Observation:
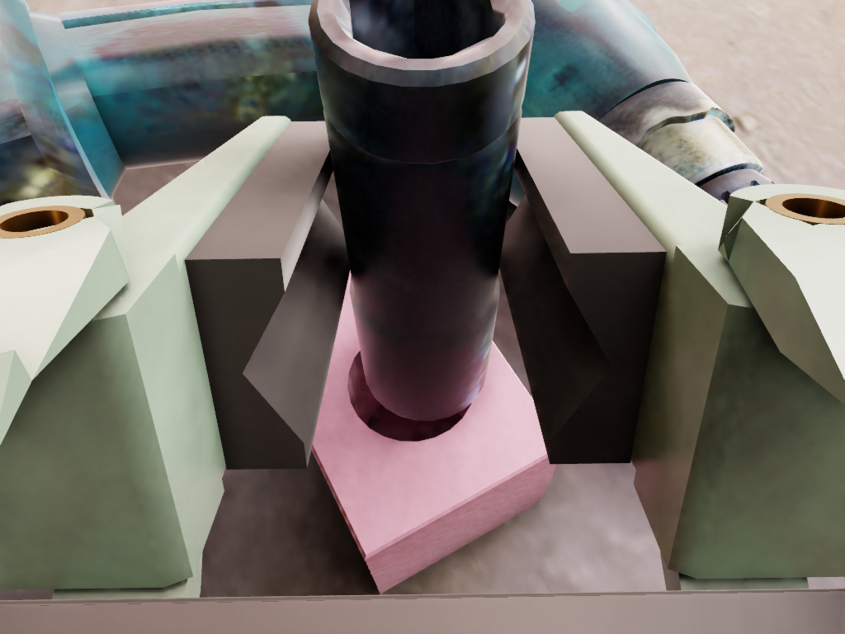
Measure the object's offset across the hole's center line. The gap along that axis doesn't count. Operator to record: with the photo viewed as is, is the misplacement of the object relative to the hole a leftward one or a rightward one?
Rightward
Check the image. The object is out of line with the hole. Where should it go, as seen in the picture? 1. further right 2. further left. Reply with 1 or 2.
2
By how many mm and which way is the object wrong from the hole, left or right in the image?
2.8 mm right
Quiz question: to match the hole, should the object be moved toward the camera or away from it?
Toward it
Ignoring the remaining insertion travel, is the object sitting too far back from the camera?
Yes.
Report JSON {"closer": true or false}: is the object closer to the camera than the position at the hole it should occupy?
{"closer": false}
